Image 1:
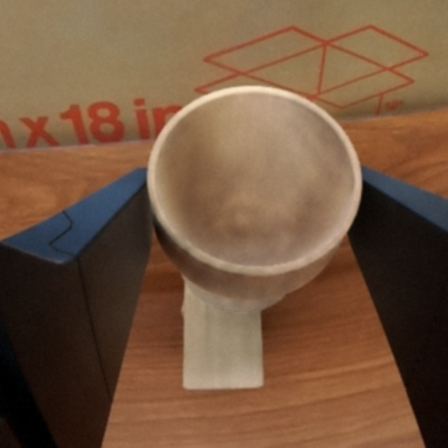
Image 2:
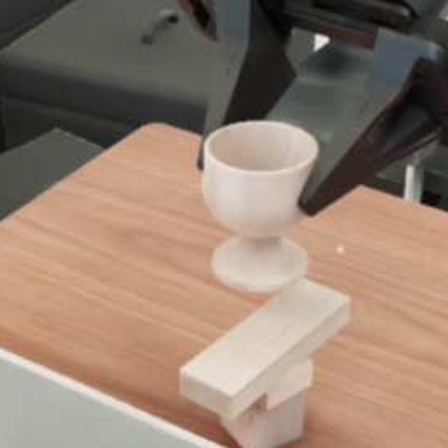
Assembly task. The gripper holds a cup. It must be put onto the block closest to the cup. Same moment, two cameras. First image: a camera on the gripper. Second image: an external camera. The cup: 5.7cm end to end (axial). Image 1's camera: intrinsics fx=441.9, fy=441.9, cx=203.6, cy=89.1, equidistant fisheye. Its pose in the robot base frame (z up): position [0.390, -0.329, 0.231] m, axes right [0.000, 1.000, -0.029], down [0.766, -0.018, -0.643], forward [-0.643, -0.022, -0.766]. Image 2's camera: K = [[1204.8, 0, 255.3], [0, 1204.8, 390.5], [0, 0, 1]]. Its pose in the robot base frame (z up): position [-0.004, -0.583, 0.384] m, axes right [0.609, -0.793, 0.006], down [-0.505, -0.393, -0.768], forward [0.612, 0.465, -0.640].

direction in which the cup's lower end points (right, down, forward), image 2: [-0.01, 0.78, 0.62]
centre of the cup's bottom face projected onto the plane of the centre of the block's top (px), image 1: (237, 278)
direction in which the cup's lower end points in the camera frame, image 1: [0.02, 0.63, 0.78]
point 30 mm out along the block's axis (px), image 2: (268, 275)
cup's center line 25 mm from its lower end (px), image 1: (245, 225)
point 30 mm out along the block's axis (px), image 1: (222, 250)
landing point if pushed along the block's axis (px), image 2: (259, 325)
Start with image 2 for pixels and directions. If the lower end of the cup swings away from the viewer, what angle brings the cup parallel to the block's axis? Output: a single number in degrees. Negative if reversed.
1.3
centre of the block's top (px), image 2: (268, 331)
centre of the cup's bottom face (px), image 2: (259, 266)
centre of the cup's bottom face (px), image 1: (240, 252)
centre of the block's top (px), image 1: (221, 275)
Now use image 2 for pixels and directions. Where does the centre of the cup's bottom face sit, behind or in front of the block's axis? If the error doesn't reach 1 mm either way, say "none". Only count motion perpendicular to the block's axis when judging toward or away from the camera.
behind
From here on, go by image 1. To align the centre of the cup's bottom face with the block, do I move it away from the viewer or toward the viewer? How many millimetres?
0.8 mm away
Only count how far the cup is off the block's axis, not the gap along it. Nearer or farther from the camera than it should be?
nearer
